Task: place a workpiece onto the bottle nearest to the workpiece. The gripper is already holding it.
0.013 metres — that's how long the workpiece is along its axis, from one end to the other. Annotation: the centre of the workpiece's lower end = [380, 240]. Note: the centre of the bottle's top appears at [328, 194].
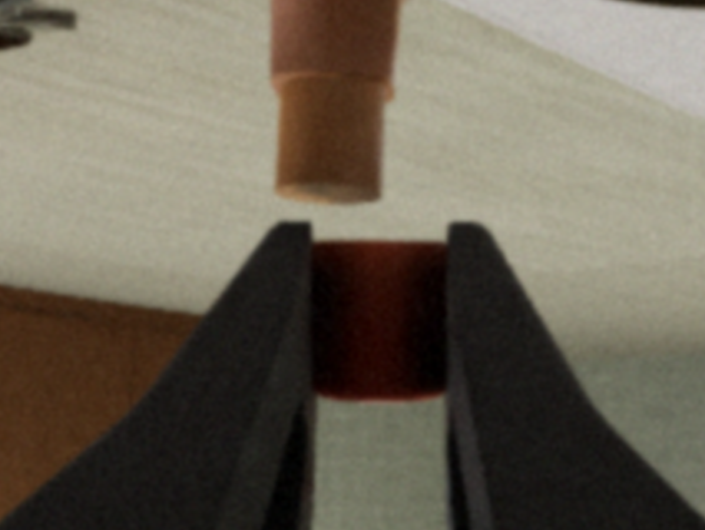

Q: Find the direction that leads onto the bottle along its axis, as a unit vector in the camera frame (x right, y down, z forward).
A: [0.02, -0.95, 0.30]

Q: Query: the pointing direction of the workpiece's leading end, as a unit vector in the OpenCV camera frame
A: [0.00, -0.99, 0.16]

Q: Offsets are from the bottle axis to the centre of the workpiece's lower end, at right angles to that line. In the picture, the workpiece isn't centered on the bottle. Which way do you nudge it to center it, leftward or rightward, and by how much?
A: Leftward, 4.5 mm

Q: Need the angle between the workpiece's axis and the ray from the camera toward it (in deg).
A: 89

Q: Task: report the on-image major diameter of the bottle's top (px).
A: 108

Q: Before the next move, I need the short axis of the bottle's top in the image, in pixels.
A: 20

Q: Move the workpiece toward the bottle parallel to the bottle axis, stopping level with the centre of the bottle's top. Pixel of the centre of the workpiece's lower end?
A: [381, 196]

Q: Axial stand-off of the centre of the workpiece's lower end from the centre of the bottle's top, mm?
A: 3.8 mm

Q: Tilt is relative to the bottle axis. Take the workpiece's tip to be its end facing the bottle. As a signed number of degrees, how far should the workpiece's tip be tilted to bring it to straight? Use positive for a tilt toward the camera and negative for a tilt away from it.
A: -8°

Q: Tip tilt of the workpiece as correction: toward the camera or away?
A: As correction, the tip should be tilted 8° away from the camera.

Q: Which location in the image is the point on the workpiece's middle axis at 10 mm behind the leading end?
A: [379, 357]
